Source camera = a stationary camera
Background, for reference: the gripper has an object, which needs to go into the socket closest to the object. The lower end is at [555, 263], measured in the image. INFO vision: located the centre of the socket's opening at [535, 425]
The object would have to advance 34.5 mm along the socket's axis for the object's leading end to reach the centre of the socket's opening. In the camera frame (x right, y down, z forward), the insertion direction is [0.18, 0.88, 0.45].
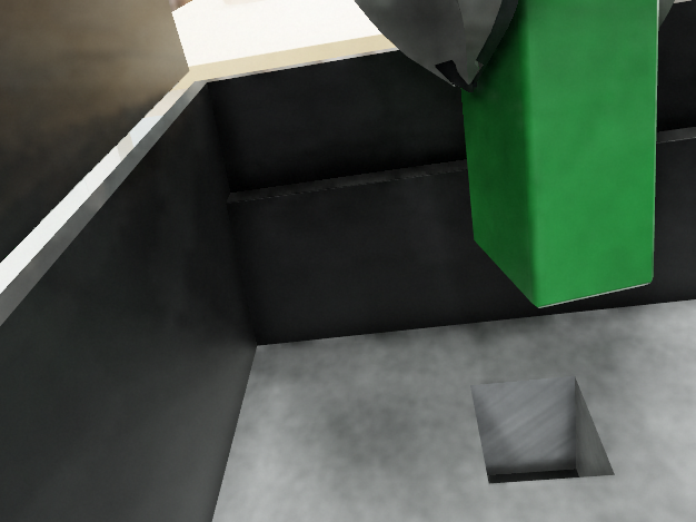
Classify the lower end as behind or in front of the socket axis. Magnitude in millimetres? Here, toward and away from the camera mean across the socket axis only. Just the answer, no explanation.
In front, 1 mm

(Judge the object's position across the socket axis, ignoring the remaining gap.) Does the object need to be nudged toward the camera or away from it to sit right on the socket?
Away from it

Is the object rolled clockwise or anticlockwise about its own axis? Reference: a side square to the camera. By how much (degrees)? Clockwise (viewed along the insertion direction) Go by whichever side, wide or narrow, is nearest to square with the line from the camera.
Anticlockwise, 22°
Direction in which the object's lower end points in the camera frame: [0.19, 0.87, 0.45]

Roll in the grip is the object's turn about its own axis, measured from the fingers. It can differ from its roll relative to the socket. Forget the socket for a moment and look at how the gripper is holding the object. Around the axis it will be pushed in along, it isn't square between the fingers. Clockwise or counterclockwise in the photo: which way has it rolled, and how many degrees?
counterclockwise, 2 degrees

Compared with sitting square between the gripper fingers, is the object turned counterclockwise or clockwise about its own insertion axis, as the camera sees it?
Counterclockwise

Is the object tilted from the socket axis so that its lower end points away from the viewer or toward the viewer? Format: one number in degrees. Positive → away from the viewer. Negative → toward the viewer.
0
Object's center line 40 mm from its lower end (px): [546, 15]

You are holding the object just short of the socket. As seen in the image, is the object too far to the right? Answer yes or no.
Yes

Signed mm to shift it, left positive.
4 mm

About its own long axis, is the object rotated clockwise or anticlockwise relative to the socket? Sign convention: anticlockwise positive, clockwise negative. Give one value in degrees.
+12
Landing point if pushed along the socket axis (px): [560, 430]

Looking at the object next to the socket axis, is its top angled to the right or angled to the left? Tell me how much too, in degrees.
Left, 1°
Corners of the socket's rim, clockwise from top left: [469, 385], [575, 375], [616, 475], [488, 484]
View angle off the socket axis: 54°
